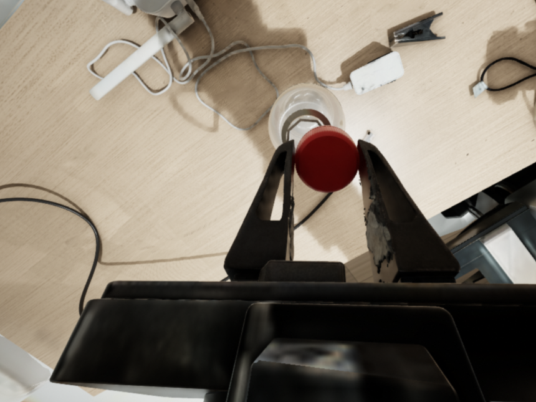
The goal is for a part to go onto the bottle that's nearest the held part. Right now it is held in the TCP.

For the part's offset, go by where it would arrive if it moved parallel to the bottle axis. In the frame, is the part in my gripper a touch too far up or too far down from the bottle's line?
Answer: down

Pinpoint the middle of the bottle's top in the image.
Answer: (307, 140)

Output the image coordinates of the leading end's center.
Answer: (325, 155)

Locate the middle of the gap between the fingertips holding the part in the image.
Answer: (326, 149)

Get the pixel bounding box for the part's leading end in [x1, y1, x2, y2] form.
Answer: [296, 125, 355, 182]

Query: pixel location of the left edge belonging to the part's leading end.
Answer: (296, 154)

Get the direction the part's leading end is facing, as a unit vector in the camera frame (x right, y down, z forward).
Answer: [0.05, -0.35, 0.94]

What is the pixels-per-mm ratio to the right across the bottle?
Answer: 1.7

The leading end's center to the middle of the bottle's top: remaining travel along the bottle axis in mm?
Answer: Can't tell exactly from nearly end-on: roughly 15 to 31 mm. A side view would help.

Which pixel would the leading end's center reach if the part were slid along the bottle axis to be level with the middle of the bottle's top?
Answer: (323, 147)

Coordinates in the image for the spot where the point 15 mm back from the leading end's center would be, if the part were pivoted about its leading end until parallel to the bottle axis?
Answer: (328, 163)
